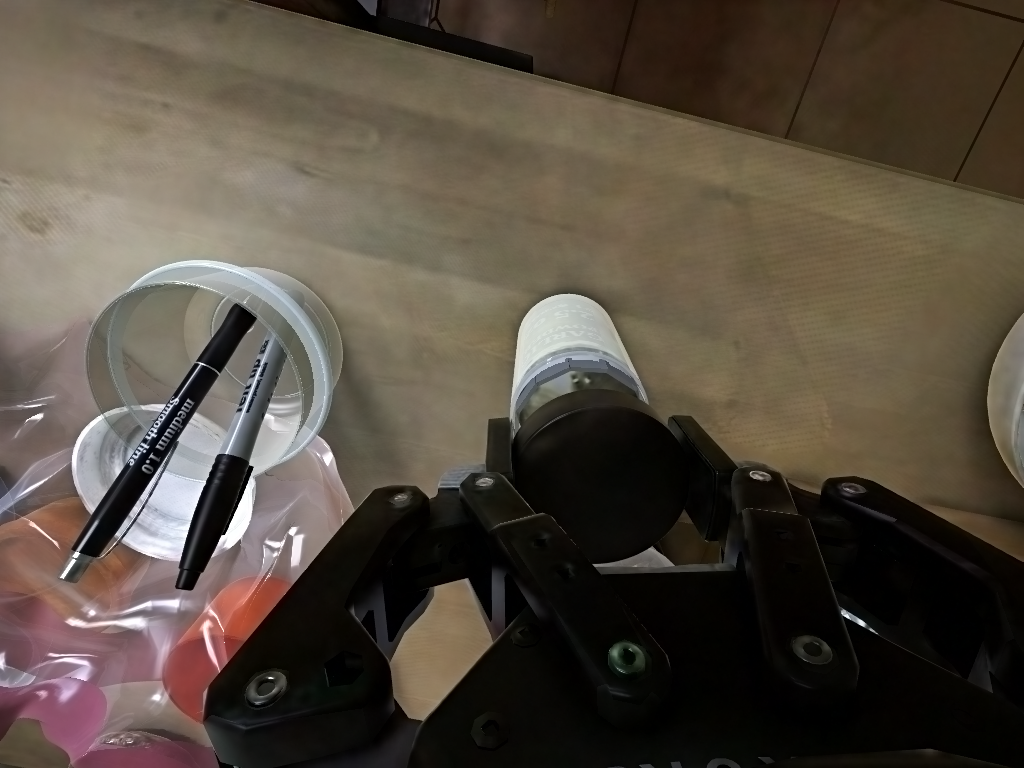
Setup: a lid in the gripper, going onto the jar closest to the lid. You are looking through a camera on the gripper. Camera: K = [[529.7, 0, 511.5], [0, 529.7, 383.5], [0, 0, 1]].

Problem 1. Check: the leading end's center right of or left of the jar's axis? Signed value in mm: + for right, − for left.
0.4

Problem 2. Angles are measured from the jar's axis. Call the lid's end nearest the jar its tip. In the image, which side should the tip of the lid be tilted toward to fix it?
Right

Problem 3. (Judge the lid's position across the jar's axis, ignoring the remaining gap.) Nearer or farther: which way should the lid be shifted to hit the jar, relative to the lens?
Nearer

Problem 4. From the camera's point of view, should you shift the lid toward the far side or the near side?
The near side
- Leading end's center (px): (592, 467)
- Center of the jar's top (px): (582, 432)
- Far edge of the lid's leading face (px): (608, 536)
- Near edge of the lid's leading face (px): (574, 389)
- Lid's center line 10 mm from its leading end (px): (598, 484)
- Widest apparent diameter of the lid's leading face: 171 px
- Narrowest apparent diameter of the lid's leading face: 148 px
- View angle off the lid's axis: 31 degrees
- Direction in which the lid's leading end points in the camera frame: [-0.04, -0.34, 0.94]
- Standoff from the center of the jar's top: 15.6 mm
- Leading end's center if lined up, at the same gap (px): (588, 455)
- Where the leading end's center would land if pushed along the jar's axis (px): (586, 443)
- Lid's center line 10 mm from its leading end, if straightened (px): (596, 484)
